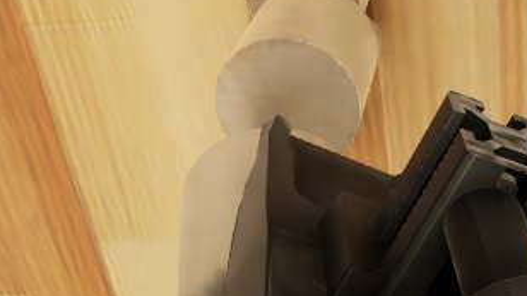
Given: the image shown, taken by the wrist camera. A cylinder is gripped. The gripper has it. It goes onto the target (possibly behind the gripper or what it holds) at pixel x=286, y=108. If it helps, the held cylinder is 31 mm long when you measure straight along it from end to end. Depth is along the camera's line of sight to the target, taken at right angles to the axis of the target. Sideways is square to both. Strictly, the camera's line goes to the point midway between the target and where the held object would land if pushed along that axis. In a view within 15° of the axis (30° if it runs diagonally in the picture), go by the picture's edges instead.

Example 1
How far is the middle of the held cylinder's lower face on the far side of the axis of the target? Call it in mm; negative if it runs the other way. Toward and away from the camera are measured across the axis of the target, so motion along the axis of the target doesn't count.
0
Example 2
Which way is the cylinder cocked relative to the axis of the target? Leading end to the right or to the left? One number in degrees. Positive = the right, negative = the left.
-15.9
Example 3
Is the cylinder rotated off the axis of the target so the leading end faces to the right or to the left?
left
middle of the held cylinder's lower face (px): [269, 198]
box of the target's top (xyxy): [214, 37, 360, 173]
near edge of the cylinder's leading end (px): [299, 127]
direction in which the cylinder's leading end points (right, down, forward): [-0.11, -0.63, 0.77]
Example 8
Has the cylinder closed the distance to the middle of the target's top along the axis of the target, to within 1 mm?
no
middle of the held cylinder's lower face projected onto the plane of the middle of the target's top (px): [302, 115]
